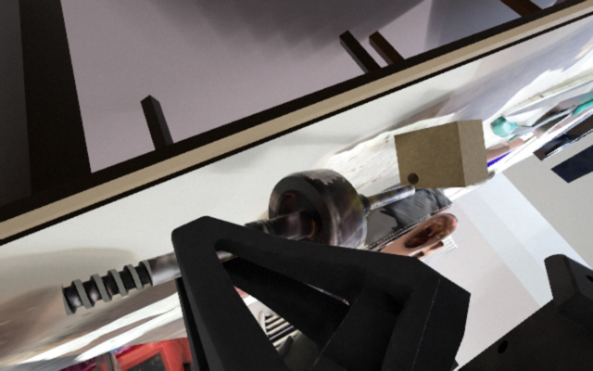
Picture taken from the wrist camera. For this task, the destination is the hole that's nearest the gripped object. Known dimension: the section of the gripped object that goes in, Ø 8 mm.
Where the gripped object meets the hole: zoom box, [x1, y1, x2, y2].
[360, 120, 460, 220]
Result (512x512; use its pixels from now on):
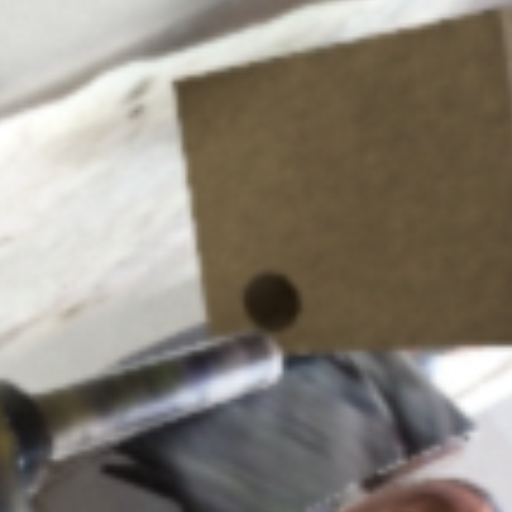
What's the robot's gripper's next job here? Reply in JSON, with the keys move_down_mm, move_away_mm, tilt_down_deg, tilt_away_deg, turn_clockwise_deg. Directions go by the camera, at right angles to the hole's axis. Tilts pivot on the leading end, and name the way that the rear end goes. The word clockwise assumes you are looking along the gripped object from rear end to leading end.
{"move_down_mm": -6.9, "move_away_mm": 4.7, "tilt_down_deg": 0, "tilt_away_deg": 5, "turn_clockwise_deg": 0}
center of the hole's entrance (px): [271, 302]
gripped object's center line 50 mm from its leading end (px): [36, 427]
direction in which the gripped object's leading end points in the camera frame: [0.76, -0.15, 0.63]
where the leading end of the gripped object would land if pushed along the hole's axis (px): [317, 339]
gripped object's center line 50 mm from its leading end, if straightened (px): [5, 436]
